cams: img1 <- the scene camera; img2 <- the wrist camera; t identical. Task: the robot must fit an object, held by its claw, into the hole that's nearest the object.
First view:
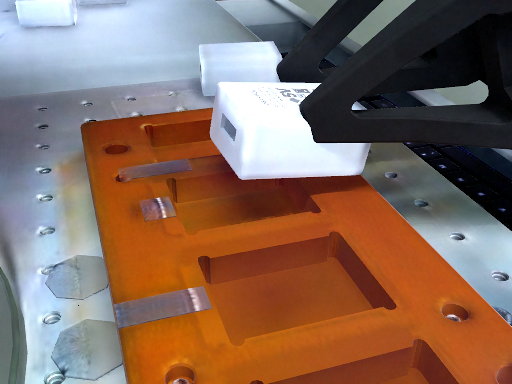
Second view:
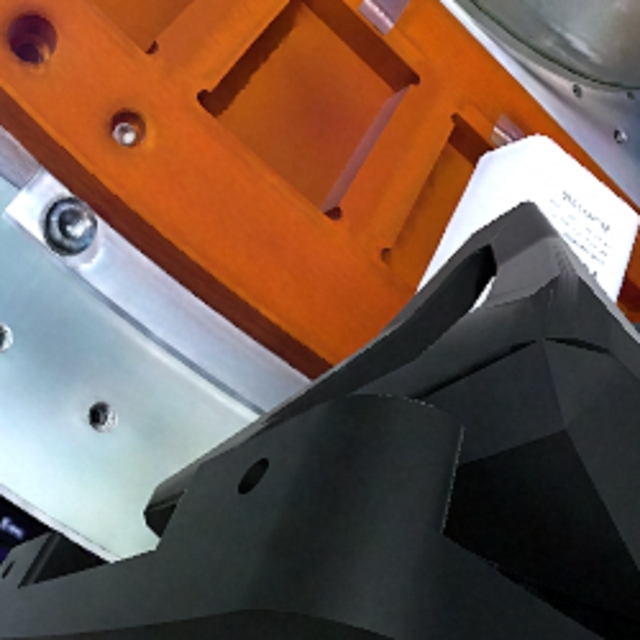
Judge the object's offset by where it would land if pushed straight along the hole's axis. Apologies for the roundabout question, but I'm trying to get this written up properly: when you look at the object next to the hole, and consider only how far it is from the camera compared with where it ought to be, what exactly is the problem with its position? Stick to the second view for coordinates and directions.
It's too close to the camera
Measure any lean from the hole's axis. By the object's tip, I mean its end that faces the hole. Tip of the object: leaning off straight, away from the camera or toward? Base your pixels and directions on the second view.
Away
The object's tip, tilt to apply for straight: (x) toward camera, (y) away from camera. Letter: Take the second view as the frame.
x
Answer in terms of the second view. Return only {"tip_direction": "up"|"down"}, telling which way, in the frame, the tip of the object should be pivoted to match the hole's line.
{"tip_direction": "down"}
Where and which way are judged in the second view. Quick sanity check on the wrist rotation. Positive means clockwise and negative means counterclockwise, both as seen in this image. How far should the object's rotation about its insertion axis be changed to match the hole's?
4°
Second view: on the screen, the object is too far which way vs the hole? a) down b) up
a
